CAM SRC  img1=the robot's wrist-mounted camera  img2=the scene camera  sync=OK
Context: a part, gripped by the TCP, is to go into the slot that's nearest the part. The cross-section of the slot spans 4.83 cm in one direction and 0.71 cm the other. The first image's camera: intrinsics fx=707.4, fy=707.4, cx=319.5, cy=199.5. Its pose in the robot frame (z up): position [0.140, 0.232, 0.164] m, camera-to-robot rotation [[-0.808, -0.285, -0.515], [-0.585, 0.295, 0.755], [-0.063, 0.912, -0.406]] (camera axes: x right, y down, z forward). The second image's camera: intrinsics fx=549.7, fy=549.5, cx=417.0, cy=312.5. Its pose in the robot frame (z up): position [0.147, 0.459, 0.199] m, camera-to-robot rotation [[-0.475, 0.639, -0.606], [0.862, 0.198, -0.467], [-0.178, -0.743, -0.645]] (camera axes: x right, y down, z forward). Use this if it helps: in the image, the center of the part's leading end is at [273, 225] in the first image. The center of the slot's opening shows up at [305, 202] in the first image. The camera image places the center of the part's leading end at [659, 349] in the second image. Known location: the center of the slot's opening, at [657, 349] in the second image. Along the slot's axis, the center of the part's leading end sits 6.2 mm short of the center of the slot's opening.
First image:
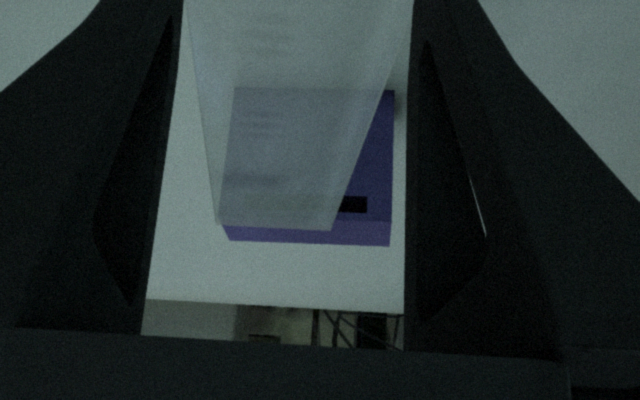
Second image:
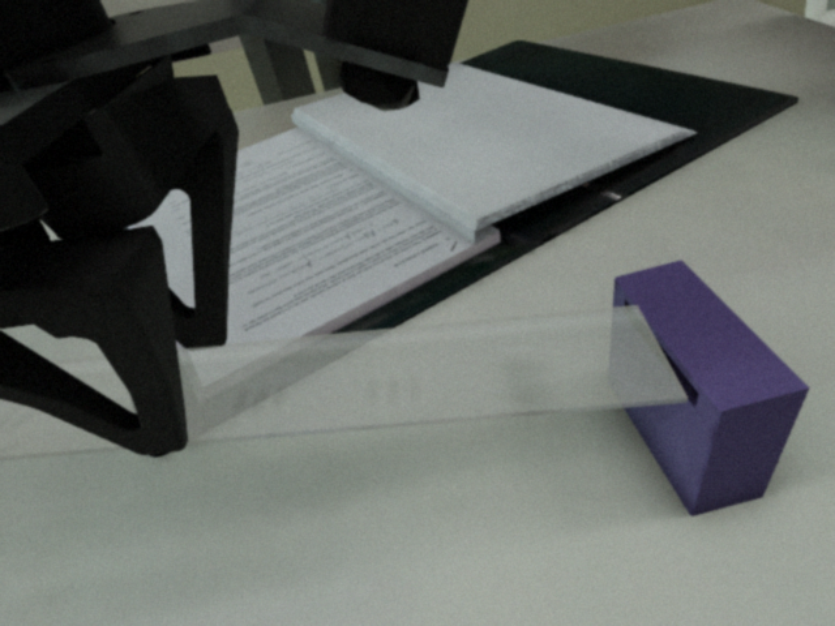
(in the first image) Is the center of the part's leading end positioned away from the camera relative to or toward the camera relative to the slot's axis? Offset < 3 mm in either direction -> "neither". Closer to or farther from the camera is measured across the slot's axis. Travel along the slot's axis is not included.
Toward

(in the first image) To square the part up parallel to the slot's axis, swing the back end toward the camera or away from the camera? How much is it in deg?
Away, 7°
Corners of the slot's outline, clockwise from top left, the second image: [625, 299], [698, 394], [695, 408], [623, 313]
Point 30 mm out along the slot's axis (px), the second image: [573, 371]

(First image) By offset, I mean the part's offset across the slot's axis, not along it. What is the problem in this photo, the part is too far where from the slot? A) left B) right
A

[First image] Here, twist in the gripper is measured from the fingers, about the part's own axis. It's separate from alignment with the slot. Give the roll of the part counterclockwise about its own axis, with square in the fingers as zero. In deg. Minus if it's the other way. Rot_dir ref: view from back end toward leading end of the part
1
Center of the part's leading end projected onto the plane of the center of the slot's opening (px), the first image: [275, 231]
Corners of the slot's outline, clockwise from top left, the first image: [245, 192], [367, 196], [366, 213], [243, 208]
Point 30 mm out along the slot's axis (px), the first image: [298, 168]

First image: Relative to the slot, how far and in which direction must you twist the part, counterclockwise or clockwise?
Twist it 2° clockwise.
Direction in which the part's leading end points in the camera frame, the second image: [0.99, -0.10, -0.05]
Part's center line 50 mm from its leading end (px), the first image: [279, 177]
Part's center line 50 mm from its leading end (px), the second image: [500, 363]
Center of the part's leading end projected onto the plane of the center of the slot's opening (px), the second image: [678, 344]
